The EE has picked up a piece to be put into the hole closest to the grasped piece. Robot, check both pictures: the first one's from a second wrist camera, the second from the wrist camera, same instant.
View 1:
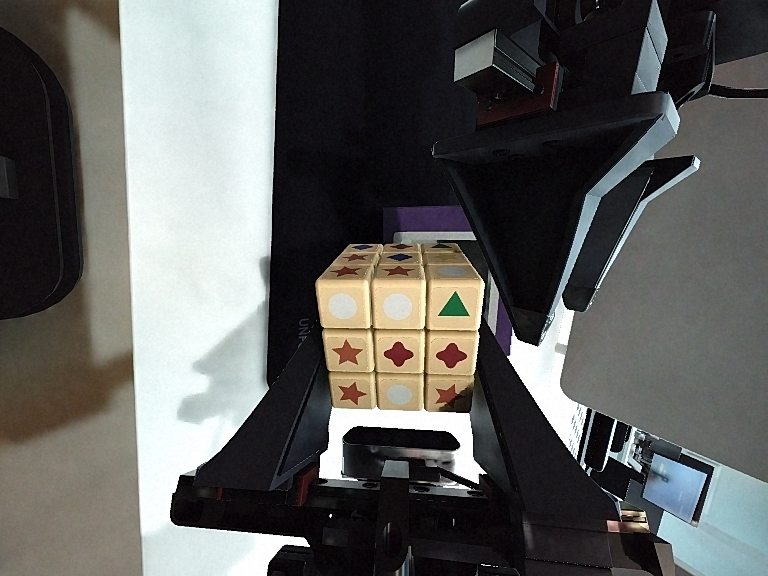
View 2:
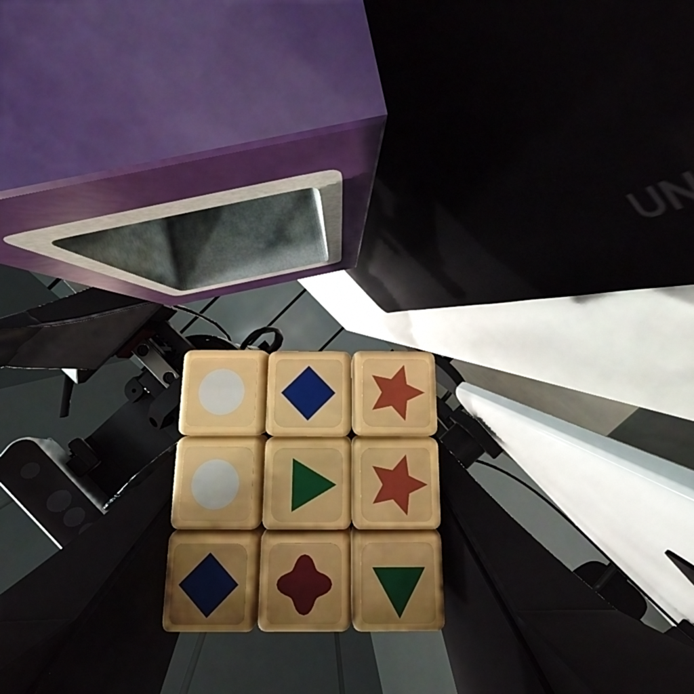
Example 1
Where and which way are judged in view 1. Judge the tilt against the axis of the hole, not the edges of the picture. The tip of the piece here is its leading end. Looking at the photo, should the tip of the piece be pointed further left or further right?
It should be pointed further right.

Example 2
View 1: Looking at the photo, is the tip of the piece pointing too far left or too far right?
It's pointing too far left.

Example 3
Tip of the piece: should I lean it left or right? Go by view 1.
Right.

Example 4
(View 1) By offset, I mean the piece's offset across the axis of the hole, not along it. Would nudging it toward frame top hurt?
Yes

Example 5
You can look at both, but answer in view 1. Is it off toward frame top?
Yes

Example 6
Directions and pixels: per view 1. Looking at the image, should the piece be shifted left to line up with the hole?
No

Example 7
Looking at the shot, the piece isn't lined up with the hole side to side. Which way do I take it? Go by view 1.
Right

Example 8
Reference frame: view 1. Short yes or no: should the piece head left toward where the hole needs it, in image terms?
No

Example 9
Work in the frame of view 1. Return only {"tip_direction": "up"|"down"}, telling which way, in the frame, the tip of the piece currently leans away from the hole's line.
{"tip_direction": "up"}

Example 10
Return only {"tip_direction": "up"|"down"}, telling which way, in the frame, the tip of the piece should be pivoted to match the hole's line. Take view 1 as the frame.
{"tip_direction": "down"}

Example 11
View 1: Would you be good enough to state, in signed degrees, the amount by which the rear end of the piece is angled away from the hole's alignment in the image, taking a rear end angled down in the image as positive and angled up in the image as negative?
+9°
